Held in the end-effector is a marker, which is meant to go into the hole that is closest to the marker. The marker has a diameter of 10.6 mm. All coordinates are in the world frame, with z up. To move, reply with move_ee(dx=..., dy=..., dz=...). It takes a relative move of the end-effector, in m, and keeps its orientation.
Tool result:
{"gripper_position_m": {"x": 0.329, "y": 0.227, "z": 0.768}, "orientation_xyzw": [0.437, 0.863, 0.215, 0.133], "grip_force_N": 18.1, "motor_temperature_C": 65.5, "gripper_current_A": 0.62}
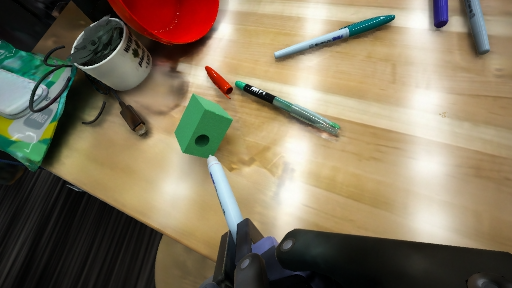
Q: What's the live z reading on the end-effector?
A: 0.768
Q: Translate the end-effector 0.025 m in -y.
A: move_ee(dx=0.000, dy=-0.025, dz=0.000)
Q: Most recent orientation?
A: [0.437, 0.863, 0.215, 0.133]
